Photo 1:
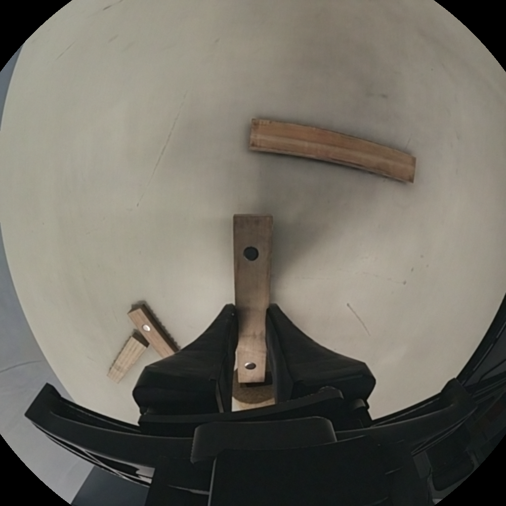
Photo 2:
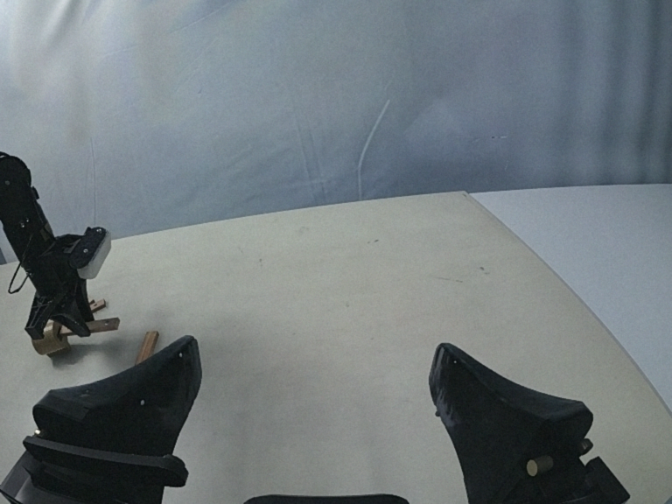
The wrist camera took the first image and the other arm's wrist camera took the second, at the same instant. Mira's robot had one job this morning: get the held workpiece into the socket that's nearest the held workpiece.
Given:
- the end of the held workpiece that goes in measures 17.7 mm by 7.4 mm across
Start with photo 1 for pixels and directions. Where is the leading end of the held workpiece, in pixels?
(251, 378)
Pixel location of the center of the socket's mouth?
(256, 379)
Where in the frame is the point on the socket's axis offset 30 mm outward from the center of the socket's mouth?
(245, 352)
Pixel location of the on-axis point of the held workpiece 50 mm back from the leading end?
(251, 323)
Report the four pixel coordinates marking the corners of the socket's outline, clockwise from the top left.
(241, 374), (272, 371), (272, 384), (239, 388)
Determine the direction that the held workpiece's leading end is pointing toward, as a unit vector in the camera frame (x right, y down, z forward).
[-0.01, 0.95, 0.31]
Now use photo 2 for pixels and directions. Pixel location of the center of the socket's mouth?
(60, 333)
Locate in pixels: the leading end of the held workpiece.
(62, 330)
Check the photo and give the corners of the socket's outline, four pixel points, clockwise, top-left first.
(59, 325), (63, 332), (61, 342), (56, 336)
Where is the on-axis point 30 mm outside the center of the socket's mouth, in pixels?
(75, 328)
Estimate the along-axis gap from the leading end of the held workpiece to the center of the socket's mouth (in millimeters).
5.0 mm
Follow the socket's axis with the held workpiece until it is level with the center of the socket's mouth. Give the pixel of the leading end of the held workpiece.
(59, 331)
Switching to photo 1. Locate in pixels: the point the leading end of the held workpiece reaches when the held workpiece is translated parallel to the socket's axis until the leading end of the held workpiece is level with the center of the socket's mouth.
(253, 382)
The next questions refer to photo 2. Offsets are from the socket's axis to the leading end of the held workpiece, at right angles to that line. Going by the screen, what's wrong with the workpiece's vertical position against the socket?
It's high
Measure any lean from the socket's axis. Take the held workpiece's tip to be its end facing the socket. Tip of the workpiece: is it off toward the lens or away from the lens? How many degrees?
Away from the lens, 11°
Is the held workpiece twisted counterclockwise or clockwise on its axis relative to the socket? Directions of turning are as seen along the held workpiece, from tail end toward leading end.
counterclockwise
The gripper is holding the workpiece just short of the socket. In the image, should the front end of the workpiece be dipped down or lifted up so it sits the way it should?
down
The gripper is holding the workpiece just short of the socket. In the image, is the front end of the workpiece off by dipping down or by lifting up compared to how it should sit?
up
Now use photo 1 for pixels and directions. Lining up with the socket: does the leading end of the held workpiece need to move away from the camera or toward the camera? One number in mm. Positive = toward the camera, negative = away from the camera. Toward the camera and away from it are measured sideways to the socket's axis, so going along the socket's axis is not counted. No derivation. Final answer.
-1.5
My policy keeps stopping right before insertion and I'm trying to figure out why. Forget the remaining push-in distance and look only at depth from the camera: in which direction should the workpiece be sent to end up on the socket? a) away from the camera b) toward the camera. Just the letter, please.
a
